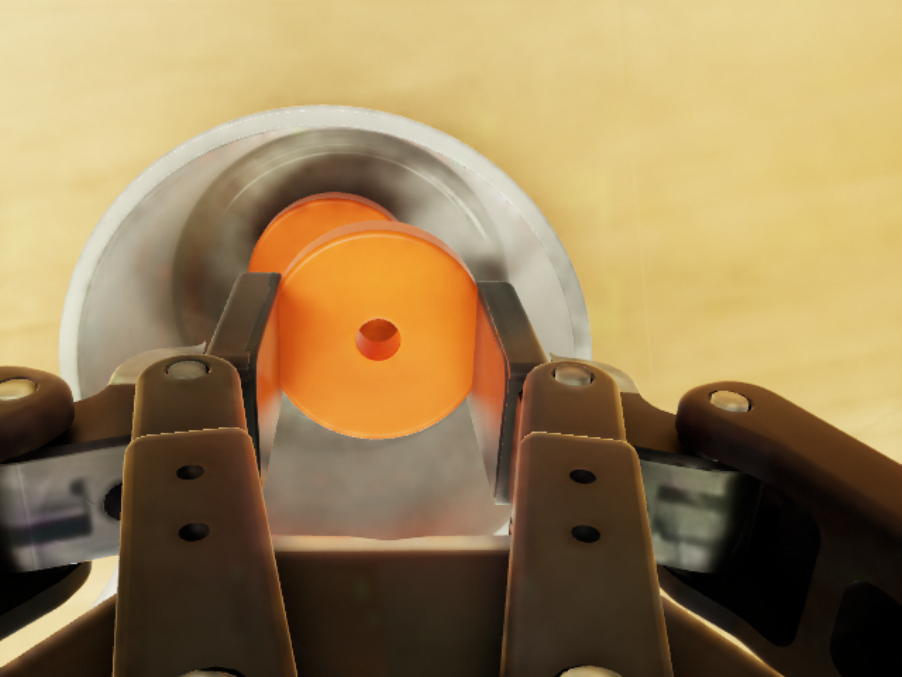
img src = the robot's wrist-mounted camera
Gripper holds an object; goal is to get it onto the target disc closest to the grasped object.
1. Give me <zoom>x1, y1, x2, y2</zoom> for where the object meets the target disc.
<zoom>150, 100, 610, 560</zoom>
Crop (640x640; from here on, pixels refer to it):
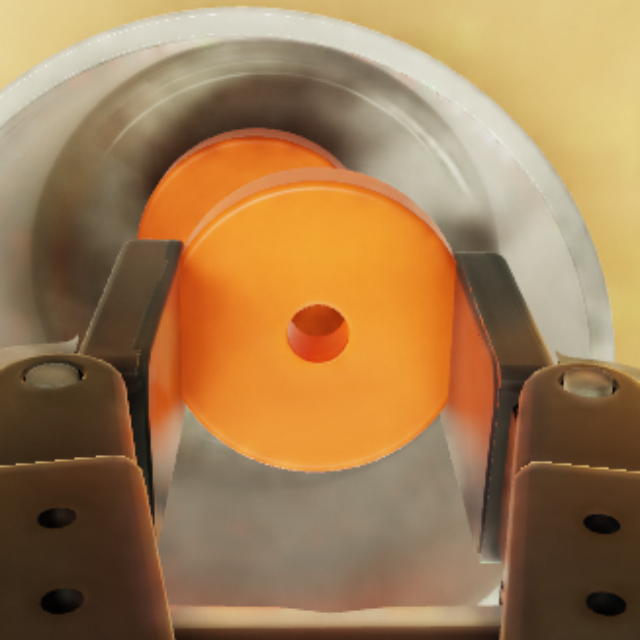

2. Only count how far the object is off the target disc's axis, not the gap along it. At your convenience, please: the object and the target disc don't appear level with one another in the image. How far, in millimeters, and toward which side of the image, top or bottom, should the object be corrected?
Toward the bottom, 1.7 mm

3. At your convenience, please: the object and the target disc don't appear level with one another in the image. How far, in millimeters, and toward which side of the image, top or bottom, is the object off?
Toward the top, 1.7 mm

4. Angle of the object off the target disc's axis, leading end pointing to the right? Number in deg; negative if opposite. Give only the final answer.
0

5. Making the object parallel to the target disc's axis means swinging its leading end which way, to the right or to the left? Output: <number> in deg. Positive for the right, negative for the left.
0

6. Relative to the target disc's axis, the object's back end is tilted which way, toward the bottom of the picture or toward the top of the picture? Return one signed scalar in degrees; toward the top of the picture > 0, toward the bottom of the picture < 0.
-1
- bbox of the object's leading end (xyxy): [170, 165, 462, 442]

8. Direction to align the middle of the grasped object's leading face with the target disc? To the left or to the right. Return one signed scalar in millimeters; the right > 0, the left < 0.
-9.3

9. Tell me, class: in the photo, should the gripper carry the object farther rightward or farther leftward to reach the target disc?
It should carry it farther leftward.
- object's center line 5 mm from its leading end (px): (318, 320)
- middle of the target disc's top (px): (257, 258)
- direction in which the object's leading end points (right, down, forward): [-0.08, -0.31, 0.95]
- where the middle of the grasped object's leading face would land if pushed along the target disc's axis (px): (318, 246)
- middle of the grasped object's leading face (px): (317, 308)
